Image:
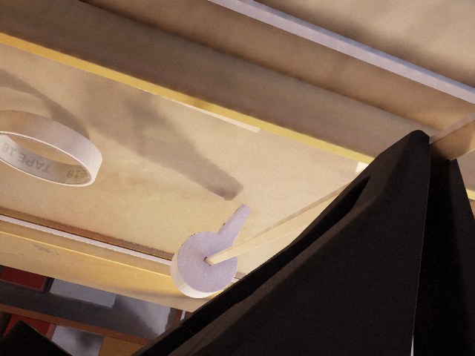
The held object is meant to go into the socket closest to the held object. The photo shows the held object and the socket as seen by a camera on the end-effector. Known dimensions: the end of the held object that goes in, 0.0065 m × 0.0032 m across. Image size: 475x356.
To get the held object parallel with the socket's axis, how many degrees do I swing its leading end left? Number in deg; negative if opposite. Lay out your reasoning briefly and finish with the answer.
Leading end at [209, 261]
50 mm back along its center line: [224, 253]
If it were straight, that would be at [226, 247]
The difference has a component of 1.7 px left
At about 1.49 px/mm, that's 1.7 / 1.49 = 1.1 mm
Its back end leans asin(1.1 / 50) = 1° that way, so its leading end points right
=> 1
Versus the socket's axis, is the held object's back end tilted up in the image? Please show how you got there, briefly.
Leading end at [209, 261]
50 mm back along its center line: [224, 253]
If it were straight, that would be at [226, 247]
The difference has a component of 6.0 px down in the image
At about 1.53 px/mm, that's 6.0 / 1.53 = 3.9 mm
Its back end leans asin(3.9 / 50) = 4° that way, so its leading end points up in the image
=> no
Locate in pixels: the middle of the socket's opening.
[208, 261]
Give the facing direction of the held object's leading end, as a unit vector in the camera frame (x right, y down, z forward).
[-0.26, 0.28, 0.92]
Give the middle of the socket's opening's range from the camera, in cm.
32.4 cm
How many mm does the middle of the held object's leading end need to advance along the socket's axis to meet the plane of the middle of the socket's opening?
Can't tell exactly at this size: probably 0 to 19 mm. A closer look would settle it.
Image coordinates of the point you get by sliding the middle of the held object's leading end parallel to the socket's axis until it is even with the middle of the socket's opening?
[208, 262]
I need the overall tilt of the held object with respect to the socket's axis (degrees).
5
